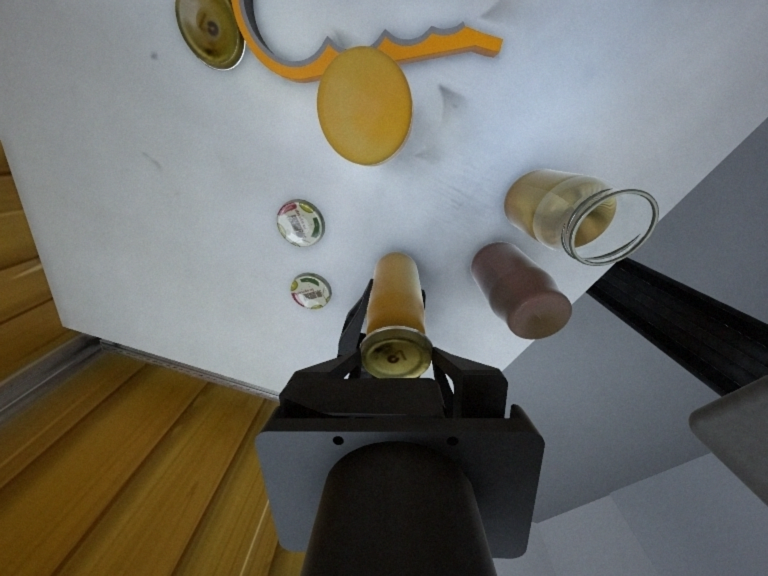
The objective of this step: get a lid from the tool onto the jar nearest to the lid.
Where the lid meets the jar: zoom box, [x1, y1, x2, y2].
[340, 290, 450, 400]
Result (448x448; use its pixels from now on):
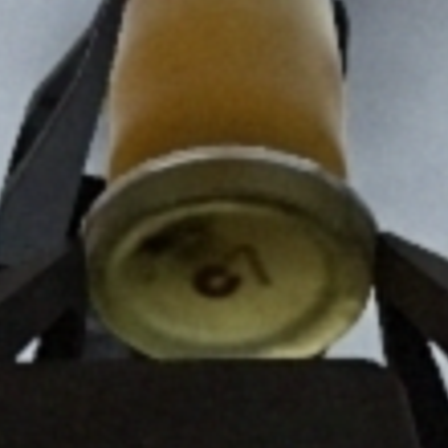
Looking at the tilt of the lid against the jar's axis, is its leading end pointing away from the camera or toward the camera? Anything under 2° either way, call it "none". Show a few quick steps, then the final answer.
If it were straight, the lid would be seen about 45° from end-on
It's seen about 49° from end-on
Its back end leans 49 - 45 = 4° away from the camera, so its leading end points toward the camera
Answer: Toward
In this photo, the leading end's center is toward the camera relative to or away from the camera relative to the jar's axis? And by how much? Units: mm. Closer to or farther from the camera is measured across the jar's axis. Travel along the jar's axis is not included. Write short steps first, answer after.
Leading end at [229, 249], jar at [226, 204]
Gap along the axis ≈ 15.3 mm
Pushed straight on, it lands at [229, 196]
Its miss has a component of 8.4 px toward the camera
Scale that way ≈ 3.59 px/mm
Offset = 8.4 / 3.59 = 2.3 mm
Answer: Toward, 2.3 mm
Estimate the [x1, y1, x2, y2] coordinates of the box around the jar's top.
[114, 114, 341, 285]
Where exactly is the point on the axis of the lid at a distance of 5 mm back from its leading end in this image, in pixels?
[229, 270]
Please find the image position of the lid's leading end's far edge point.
[228, 341]
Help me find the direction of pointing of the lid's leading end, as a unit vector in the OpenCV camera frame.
[0.03, -0.57, 0.82]
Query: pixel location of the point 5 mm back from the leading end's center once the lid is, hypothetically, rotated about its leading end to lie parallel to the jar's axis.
[228, 268]
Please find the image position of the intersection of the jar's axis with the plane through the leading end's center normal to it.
[226, 258]
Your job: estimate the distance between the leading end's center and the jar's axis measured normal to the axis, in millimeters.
2.4 mm
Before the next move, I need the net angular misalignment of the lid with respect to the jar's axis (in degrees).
5°
